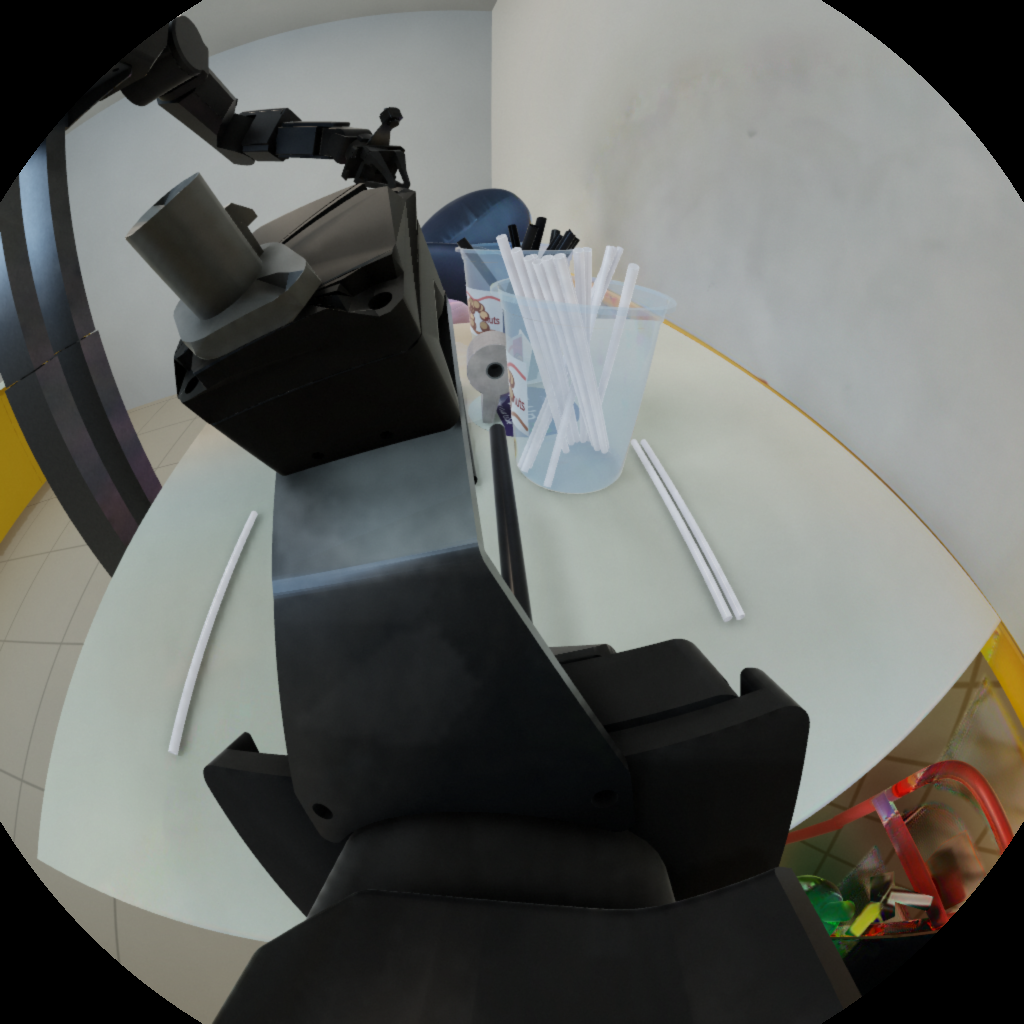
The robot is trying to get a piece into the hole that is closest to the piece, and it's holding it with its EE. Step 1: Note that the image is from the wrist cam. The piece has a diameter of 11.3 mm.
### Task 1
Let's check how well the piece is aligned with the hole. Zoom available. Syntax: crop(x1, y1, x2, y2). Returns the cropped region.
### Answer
crop(410, 330, 580, 500)
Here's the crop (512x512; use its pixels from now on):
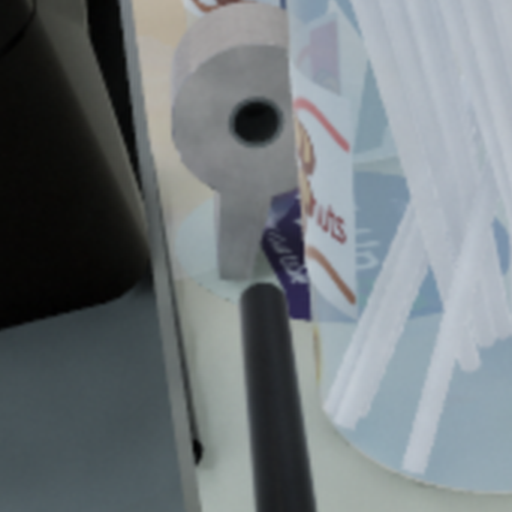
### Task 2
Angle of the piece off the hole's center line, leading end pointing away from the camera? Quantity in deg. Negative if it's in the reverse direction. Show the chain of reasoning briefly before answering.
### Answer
Leading end at (262, 304)
50 mm back along its center line: (276, 428)
If it were straight, that would be at (280, 428)
The difference has a component of 1.2 px closer to the camera
At about 4.1 px/mm, that's 1.2 / 4.1 = 0.3 mm
Its back end leans asin(0.3 / 50) = 0° that way
Answer: 0
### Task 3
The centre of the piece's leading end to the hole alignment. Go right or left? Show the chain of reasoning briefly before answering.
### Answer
Leading end at (262, 304), hole at (256, 122)
Gap along the axis ≈ 112.8 mm
Pushed straight in, it lands at (237, 125)
Its miss has a component of 19.1 px left
Scale that way ≈ 3.25 px/mm
Offset = 19.1 / 3.25 = 5.9 mm
Answer: right
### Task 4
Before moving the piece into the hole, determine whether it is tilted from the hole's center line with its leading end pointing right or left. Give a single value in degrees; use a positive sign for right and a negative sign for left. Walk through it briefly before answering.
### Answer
Leading end at (262, 304)
50 mm back along its center line: (276, 428)
If it were straight, that would be at (280, 428)
The difference has a component of 3.6 px left
At about 5.06 px/mm, that's 3.6 / 5.06 = 0.7 mm
Its back end leans asin(0.7 / 50) = 1° that way, so its leading end points right
Answer: 1
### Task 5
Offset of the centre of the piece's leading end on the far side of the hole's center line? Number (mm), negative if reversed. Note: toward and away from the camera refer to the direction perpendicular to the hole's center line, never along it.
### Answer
0.0
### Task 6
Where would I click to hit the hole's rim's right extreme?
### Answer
(279, 119)
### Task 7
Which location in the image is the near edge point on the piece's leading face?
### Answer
(259, 282)
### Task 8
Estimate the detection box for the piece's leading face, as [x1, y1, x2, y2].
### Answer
[238, 282, 287, 325]
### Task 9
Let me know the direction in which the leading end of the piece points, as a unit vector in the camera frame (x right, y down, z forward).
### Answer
[-0.08, -0.65, 0.75]
